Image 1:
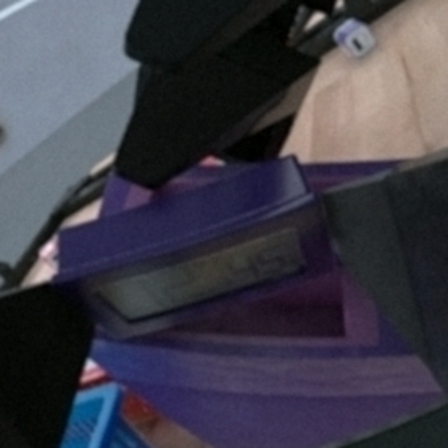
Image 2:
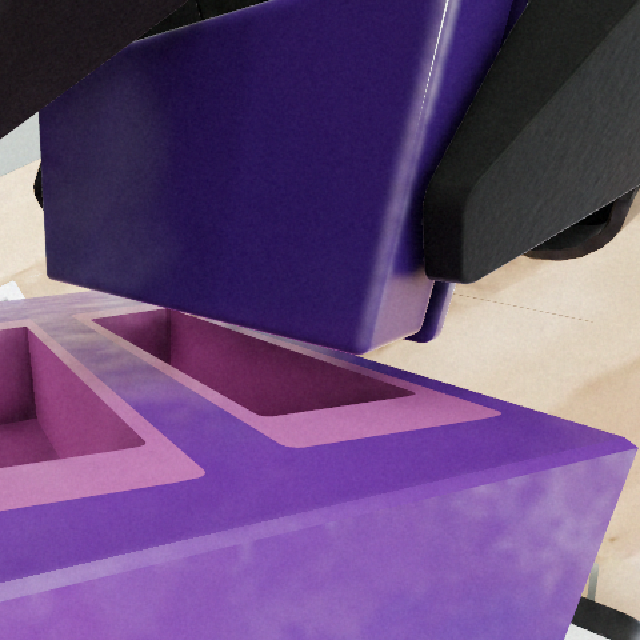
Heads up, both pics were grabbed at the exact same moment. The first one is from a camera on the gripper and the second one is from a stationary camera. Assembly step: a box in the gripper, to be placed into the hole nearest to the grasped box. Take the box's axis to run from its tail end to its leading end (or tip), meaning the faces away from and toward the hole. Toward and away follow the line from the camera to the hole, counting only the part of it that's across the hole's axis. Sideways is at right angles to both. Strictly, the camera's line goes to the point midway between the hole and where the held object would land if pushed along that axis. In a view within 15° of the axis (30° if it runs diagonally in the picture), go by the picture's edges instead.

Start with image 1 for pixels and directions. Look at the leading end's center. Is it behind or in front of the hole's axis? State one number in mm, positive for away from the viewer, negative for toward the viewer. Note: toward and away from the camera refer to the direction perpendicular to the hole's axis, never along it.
3

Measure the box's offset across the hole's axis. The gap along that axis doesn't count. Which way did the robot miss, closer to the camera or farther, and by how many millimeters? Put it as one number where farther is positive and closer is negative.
+3 mm

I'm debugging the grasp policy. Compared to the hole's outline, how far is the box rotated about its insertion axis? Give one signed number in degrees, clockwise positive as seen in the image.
-20°

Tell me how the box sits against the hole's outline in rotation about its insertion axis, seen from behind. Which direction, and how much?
Counterclockwise, 20 degrees

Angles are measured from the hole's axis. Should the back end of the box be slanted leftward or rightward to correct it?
It should be slanted rightward.
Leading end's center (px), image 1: x=217, y=285
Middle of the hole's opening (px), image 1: x=229, y=303
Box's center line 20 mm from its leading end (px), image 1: x=193, y=247
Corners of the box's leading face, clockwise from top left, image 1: x=109, y=290, x=316, y=225, x=336, y=272, x=115, y=340
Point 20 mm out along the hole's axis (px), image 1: x=213, y=268
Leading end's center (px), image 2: x=194, y=306
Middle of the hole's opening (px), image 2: x=200, y=344
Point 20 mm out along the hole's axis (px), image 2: x=203, y=201
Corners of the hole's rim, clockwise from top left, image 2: x=87, y=318, x=168, y=308, x=419, y=393, x=269, y=422
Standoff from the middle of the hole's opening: 6 mm
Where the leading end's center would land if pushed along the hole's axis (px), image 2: x=193, y=349
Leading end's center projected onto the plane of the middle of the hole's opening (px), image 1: x=222, y=295

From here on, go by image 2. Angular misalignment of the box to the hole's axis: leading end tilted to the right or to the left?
Left

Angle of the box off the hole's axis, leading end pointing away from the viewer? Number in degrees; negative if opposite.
3

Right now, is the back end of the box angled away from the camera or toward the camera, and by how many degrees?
Toward the camera, 3 degrees

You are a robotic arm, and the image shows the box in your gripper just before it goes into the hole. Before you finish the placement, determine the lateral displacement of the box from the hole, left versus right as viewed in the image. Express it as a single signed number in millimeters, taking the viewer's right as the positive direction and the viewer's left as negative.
-1 mm

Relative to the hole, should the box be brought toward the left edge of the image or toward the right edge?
It should be brought toward the right edge.
